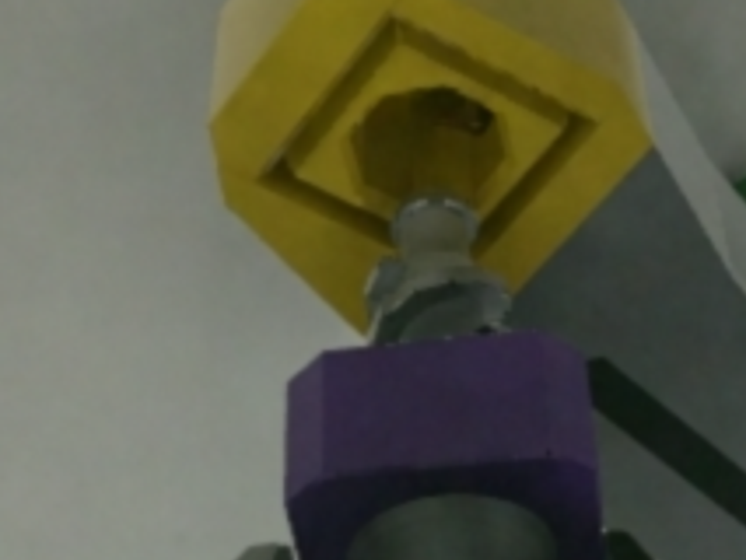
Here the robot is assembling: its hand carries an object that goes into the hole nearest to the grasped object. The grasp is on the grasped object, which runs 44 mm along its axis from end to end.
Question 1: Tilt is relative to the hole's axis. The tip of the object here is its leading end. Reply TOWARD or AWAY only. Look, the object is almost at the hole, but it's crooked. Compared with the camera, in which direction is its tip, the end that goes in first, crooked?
TOWARD
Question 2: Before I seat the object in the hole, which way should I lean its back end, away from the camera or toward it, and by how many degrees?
Toward the camera, by 4 degrees.
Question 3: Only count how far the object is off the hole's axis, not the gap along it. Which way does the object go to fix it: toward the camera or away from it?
Toward the camera, 4.4 mm.
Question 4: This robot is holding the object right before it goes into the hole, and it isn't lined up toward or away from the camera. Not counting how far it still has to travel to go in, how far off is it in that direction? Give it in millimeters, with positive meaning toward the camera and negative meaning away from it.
-4.4 mm
